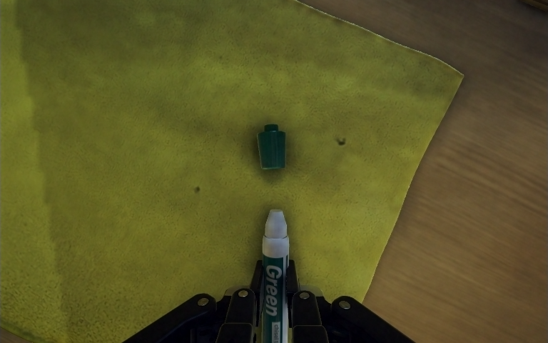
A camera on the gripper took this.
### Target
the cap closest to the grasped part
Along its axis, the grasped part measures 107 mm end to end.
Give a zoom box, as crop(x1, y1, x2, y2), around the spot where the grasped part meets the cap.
crop(180, 130, 330, 280)
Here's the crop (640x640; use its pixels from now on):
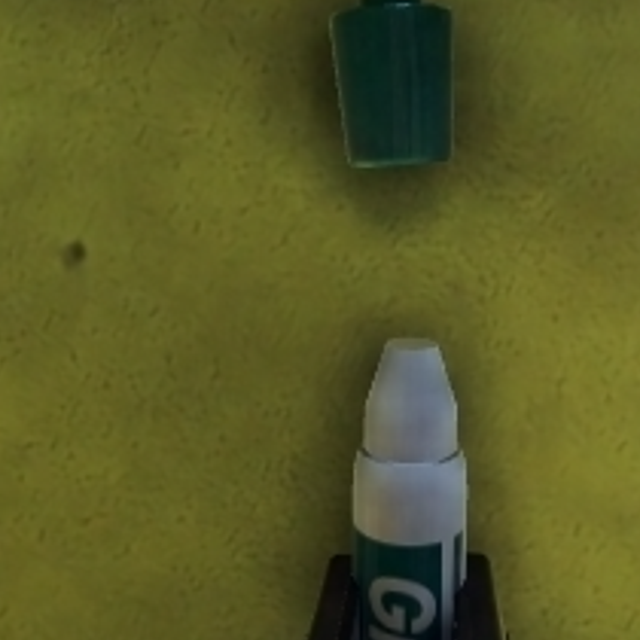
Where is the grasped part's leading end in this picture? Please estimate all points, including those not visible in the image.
(411, 343)
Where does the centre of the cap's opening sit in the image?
(400, 163)
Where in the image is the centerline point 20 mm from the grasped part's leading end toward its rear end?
(410, 469)
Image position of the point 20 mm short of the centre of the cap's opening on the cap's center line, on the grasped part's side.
(408, 292)
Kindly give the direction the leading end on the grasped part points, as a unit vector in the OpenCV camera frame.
[0.01, -1.00, -0.05]
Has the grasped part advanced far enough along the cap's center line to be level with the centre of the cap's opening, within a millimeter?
no
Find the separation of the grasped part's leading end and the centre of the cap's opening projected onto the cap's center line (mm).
28.1
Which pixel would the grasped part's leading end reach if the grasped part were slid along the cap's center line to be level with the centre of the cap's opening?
(400, 163)
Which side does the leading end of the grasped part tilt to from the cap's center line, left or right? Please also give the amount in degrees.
4° right
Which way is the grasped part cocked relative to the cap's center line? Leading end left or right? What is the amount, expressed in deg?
4° right
